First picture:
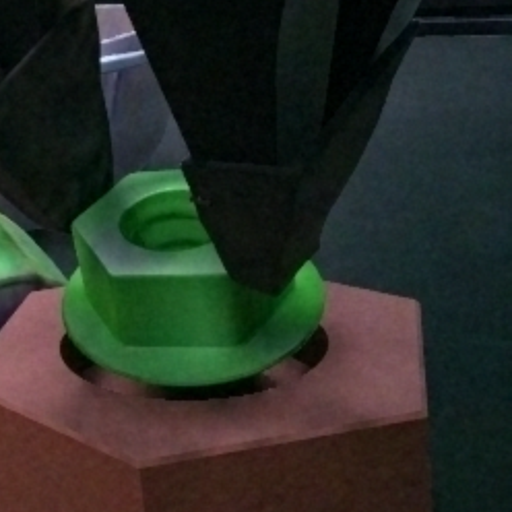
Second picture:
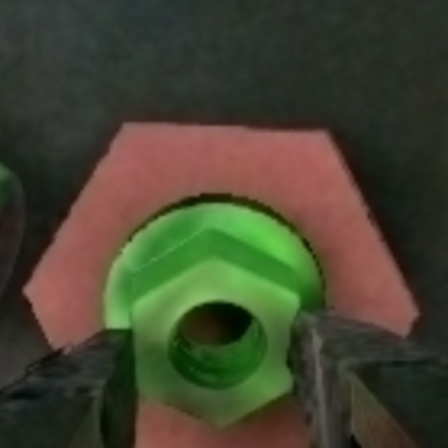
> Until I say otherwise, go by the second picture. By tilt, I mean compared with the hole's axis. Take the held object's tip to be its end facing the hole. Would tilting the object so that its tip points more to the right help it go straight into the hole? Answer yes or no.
yes
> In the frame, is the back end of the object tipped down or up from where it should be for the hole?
down
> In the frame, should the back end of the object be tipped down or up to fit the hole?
up
